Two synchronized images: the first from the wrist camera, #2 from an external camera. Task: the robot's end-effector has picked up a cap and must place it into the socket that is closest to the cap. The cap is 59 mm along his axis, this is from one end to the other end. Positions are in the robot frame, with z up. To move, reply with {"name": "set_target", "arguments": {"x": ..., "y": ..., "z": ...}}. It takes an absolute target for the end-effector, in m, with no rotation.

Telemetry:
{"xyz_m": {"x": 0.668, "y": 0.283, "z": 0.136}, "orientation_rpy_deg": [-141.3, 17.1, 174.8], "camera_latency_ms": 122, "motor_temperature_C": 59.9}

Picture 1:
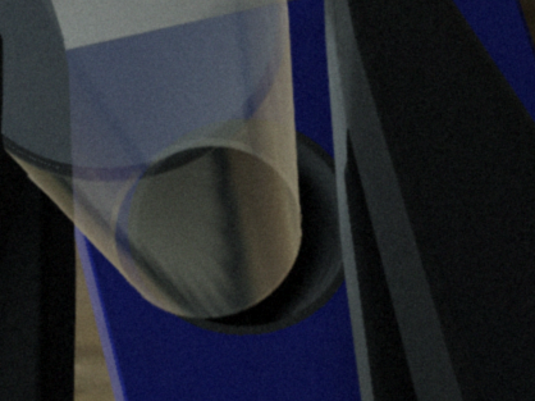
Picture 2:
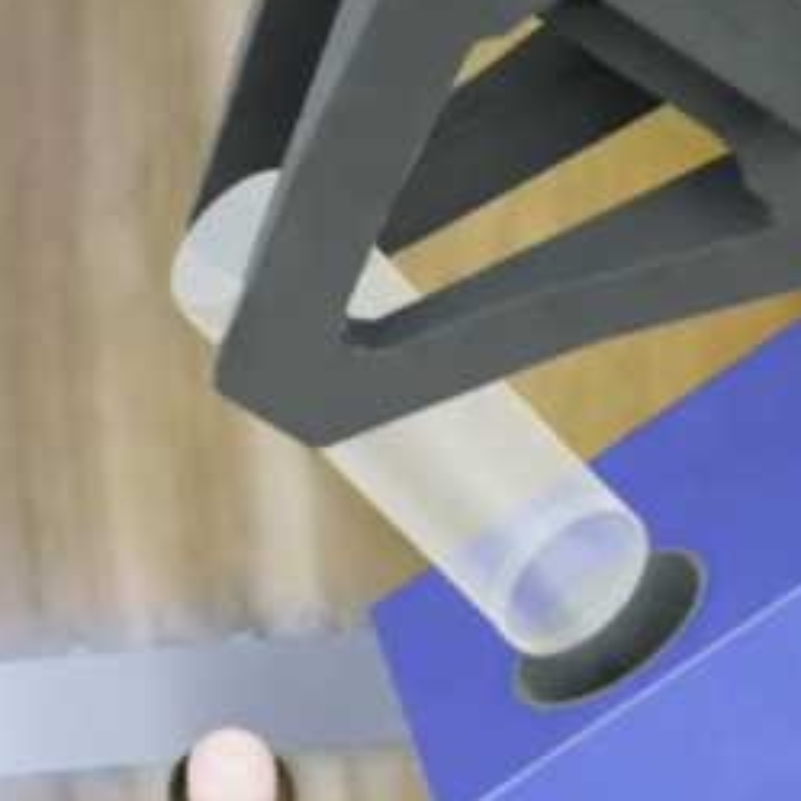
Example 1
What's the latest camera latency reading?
122 ms
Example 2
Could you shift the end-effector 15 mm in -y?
{"name": "set_target", "arguments": {"x": 0.668, "y": 0.268, "z": 0.136}}
